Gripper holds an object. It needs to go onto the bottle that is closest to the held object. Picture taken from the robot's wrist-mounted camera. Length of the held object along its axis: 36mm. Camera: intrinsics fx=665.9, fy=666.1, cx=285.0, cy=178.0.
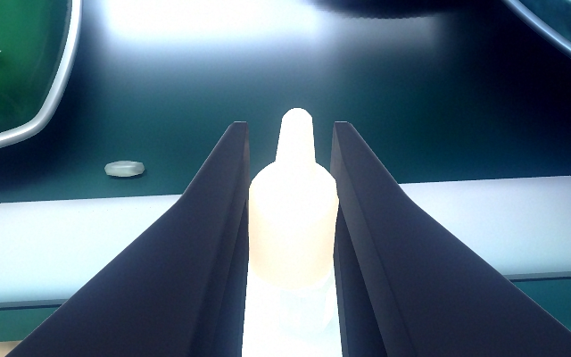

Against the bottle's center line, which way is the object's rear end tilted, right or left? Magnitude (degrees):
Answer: left, 1.0 degrees

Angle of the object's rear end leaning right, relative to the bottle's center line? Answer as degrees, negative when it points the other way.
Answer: -1.0

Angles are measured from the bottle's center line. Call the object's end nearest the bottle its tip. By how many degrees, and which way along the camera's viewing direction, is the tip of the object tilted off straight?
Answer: 5.2° toward the camera

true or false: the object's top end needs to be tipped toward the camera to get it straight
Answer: true

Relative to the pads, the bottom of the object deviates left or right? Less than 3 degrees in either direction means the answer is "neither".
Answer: neither
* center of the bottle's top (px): [305, 270]
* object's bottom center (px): [291, 255]
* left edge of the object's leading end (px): [248, 253]
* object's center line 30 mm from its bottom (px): [291, 141]
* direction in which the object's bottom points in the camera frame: [0.00, 0.71, 0.70]
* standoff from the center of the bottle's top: 5.6 mm
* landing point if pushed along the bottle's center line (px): [290, 270]
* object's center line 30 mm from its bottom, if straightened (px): [294, 153]
